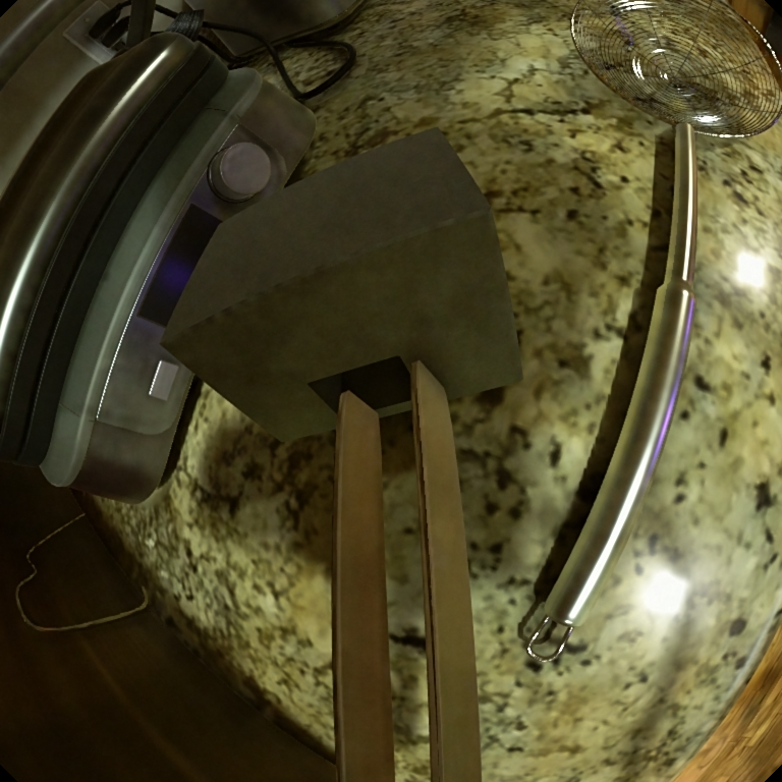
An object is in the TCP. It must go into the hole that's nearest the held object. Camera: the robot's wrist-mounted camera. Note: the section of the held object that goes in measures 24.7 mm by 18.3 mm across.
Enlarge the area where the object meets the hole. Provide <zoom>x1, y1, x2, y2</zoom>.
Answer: <zoom>150, 280, 560, 690</zoom>
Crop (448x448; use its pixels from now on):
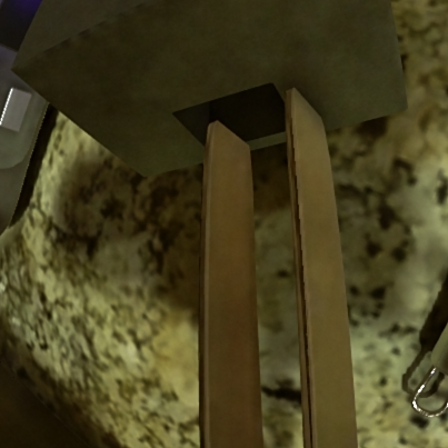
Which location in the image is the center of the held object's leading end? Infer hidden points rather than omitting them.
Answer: [265, 120]
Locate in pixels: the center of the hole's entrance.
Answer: [237, 120]
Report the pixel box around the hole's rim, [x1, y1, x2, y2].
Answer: [171, 82, 298, 151]
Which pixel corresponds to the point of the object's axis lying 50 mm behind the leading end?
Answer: [274, 326]
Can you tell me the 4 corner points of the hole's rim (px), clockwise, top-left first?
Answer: [171, 112], [272, 82], [298, 127], [208, 151]
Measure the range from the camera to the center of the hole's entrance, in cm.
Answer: 10.3 cm
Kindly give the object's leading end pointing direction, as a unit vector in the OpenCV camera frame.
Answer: [-0.03, -0.80, 0.59]
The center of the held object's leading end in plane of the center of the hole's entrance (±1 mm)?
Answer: Yes
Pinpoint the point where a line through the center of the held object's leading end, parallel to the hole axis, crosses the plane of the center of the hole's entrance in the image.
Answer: [265, 118]
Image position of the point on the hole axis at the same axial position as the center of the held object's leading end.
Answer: [237, 123]
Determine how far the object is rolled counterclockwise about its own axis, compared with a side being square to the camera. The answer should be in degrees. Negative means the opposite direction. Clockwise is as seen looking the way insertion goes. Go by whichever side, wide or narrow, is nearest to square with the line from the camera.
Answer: 31
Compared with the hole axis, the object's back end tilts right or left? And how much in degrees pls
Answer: Left, 1 deg
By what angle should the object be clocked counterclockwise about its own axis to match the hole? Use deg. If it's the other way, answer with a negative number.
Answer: -11
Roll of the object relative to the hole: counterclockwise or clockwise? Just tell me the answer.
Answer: Counterclockwise
